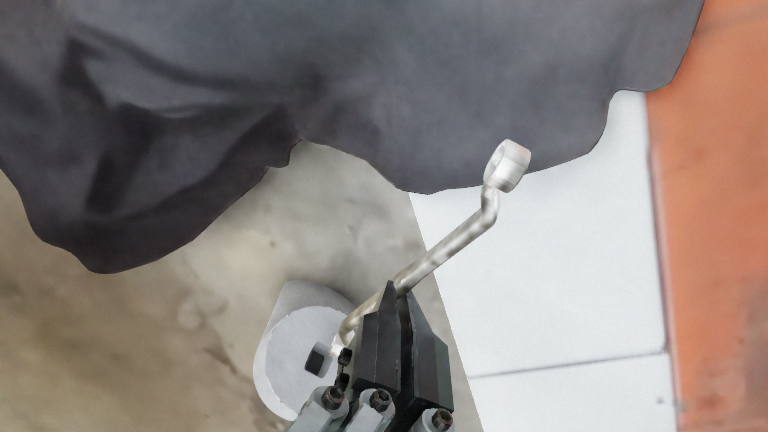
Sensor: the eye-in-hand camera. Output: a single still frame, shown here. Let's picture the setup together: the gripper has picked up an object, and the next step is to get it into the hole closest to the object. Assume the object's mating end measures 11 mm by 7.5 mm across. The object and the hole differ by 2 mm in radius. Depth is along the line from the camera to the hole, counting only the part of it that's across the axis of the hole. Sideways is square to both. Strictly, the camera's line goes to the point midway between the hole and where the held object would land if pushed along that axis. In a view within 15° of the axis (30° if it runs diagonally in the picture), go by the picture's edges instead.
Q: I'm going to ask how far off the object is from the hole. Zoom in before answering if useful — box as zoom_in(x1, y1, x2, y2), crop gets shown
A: zoom_in(280, 310, 380, 410)
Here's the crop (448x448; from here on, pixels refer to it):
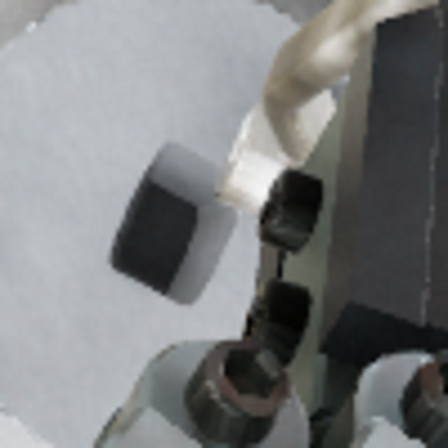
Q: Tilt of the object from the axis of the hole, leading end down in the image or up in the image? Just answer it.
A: down
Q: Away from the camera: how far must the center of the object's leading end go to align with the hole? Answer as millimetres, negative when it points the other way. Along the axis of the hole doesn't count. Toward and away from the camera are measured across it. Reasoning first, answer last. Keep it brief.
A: Leading end at [249, 177], hole at [179, 223]
Gap along the axis ≈ 2.5 mm
Pushed straight in, it lands at [242, 181]
Its miss has a component of 75.0 px away from the camera
Scale that way ≈ 8.96 px/mm
Offset = 75.0 / 8.96 = 8.4 mm
So: -8.4
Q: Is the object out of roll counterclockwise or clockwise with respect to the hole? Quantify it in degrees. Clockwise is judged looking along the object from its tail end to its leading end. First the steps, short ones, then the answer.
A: Across its leading end, its midline runs from [221, 163] to [277, 191]
Matched to the hole, that would run from [221, 162] to [277, 192]
So it's rolled about 1° counterclockwise
So: 1 deg counterclockwise
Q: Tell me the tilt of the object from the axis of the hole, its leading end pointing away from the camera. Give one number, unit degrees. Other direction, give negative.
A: -3
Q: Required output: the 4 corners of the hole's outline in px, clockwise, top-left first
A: [162, 135], [254, 185], [196, 313], [101, 262]
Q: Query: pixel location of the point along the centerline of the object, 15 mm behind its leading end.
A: [298, 141]
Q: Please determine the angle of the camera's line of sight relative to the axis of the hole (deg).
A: 19
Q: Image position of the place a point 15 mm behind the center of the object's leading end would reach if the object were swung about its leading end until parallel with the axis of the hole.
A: [295, 152]
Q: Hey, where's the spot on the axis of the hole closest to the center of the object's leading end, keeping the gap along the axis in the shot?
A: [186, 219]
